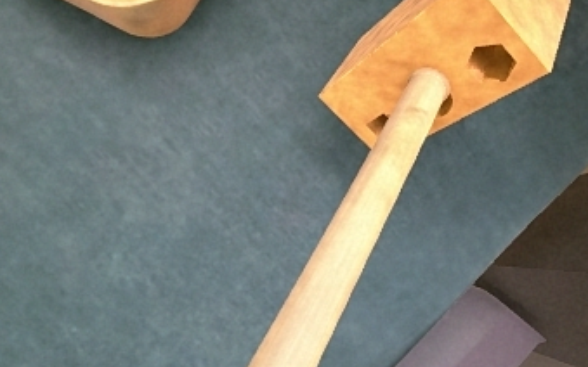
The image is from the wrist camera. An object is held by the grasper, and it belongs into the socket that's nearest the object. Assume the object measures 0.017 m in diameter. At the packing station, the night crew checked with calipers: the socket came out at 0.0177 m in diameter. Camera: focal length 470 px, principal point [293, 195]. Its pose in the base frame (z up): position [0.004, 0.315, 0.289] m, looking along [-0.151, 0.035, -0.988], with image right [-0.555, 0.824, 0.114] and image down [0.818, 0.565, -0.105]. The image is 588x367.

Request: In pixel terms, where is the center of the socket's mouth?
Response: [430, 100]

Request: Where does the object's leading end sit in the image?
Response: [428, 86]

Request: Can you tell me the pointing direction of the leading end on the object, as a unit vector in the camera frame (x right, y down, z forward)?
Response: [0.46, -0.70, 0.55]

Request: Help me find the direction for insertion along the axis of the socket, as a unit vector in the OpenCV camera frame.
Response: [0.46, -0.70, 0.55]

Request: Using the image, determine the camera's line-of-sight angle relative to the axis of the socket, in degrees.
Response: 38.8°

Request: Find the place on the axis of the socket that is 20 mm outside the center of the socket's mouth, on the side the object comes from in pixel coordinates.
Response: [415, 130]

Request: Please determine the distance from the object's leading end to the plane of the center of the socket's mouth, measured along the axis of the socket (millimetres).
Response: 1.8 mm

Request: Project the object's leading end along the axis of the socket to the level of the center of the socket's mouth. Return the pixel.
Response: [429, 84]

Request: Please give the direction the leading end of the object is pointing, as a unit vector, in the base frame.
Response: [-0.91, 0.00, -0.42]

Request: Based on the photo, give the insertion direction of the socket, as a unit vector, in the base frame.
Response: [-0.91, 0.00, -0.42]

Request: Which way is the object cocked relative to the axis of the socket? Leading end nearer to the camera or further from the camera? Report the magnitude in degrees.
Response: nearer, 0.1°

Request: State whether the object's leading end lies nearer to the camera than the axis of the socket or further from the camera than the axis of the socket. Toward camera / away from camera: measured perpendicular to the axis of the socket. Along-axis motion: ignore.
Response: nearer

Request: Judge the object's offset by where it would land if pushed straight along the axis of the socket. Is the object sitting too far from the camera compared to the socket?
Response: No

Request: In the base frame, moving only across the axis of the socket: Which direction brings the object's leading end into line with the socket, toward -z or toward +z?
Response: -z

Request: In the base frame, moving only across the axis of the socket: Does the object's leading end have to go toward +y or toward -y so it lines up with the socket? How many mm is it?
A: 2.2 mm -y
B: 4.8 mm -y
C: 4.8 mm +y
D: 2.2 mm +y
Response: C

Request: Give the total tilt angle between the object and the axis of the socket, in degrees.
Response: 0.2°
